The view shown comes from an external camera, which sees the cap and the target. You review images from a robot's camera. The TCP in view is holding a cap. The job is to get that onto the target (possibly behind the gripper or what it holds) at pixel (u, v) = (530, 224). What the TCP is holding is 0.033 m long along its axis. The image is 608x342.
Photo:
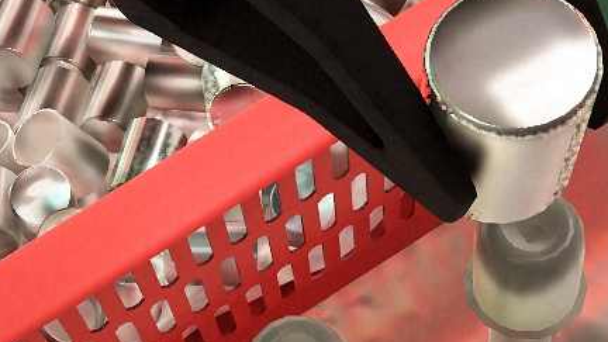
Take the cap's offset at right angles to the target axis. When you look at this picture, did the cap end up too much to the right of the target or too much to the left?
left
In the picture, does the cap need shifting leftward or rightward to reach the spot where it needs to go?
It needs shifting rightward.
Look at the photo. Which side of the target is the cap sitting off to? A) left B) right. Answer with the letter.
A
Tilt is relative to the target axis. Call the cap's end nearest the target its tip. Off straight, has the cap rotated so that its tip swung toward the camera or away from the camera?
Away from the camera
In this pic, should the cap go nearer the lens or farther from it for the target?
Farther
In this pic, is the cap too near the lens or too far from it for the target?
Too near
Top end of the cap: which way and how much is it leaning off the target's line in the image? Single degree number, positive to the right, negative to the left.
4.4°
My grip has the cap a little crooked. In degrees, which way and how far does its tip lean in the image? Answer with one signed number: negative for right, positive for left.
4.4°
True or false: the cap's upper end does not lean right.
false
